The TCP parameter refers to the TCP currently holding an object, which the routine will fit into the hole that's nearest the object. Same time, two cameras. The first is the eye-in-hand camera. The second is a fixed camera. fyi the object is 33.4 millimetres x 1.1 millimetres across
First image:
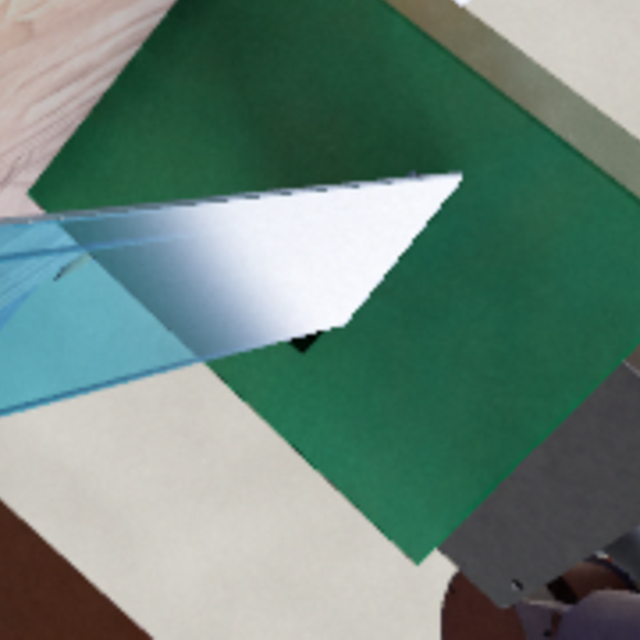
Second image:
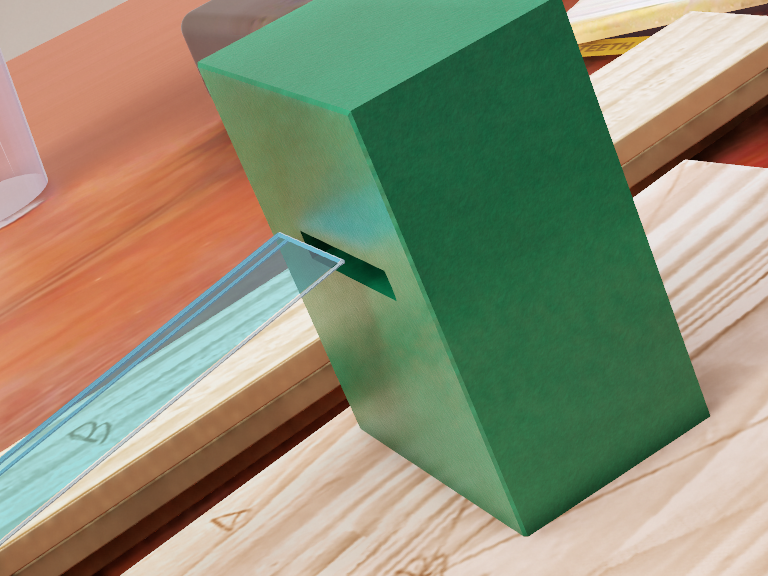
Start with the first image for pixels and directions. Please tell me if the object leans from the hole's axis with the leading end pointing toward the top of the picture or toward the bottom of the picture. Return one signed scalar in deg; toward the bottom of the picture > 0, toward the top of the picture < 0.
6
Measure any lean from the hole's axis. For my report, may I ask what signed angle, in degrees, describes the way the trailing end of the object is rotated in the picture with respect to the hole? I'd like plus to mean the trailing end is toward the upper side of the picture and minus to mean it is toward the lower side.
+6°
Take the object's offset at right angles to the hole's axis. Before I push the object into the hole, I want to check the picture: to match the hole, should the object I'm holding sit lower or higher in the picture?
lower
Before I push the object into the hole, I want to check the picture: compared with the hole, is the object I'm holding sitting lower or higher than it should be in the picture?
higher
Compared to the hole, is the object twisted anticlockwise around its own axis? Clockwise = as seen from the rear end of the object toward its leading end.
yes
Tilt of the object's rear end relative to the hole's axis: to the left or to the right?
left
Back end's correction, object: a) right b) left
a
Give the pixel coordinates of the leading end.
(401, 249)
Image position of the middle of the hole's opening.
(356, 263)
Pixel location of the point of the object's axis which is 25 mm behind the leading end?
(345, 259)
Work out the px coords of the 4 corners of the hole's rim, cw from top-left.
(413, 167), (446, 195), (302, 355), (271, 327)
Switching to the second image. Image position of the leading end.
(311, 245)
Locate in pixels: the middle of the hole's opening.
(346, 264)
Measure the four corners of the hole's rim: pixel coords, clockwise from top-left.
(299, 230), (384, 271), (397, 301), (311, 258)
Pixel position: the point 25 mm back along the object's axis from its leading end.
(213, 326)
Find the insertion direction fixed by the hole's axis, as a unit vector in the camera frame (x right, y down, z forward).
[0.82, -0.49, 0.29]
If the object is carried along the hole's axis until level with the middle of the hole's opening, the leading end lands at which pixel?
(322, 239)
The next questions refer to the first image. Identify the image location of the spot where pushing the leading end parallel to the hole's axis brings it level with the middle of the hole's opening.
(404, 246)
